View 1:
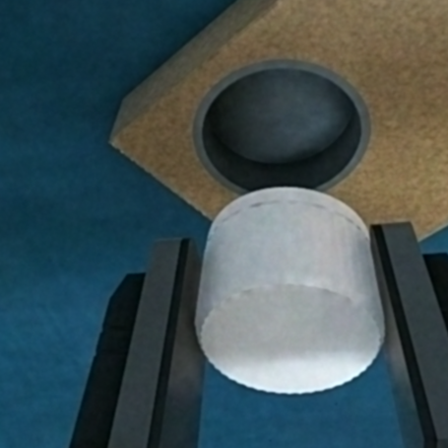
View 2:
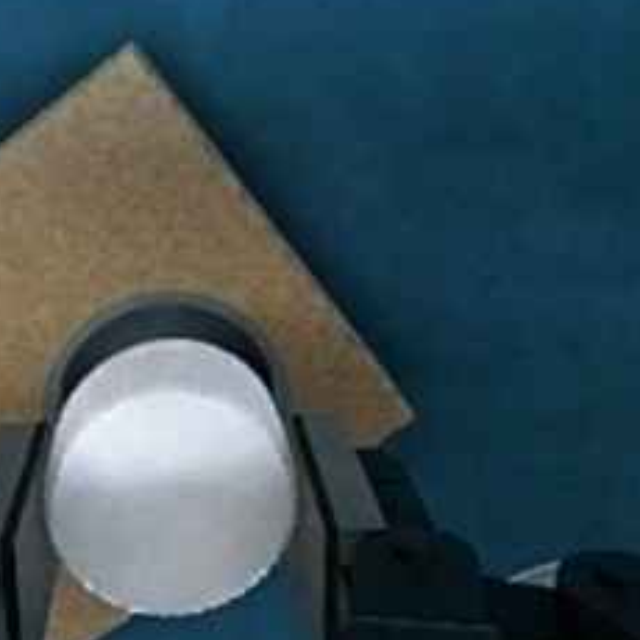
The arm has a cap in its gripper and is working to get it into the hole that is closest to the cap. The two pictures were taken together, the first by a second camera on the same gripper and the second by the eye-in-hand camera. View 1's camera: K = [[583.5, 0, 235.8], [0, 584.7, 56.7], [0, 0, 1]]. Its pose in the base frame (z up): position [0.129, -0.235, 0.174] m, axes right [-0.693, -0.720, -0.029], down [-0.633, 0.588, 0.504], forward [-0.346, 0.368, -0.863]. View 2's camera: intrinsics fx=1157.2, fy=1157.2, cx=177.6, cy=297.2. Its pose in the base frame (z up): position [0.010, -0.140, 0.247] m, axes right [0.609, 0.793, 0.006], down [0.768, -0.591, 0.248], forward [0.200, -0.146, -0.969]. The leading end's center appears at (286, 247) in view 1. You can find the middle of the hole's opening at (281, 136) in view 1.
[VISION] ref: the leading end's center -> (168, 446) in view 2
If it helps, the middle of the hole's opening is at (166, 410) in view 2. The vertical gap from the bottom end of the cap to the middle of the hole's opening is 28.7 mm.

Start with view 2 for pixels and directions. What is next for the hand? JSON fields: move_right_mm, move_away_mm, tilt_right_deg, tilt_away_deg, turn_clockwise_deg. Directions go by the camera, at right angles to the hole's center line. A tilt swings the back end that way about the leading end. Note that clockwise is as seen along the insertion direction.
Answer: {"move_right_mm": -0.3, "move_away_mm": 5.1, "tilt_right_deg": -1, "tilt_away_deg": 0, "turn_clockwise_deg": 0}

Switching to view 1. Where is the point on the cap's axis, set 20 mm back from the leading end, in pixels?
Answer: (290, 341)

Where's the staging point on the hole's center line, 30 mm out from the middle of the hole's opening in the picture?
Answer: (287, 233)

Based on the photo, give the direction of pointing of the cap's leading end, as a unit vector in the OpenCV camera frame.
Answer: [0.04, -0.51, 0.86]

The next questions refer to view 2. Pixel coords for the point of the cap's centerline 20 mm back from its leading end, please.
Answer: (170, 504)

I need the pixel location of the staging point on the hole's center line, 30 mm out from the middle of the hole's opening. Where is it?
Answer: (166, 483)

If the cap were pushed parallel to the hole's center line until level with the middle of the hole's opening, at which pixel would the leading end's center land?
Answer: (168, 382)

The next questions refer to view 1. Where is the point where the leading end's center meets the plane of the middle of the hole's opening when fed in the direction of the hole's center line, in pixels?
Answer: (281, 153)
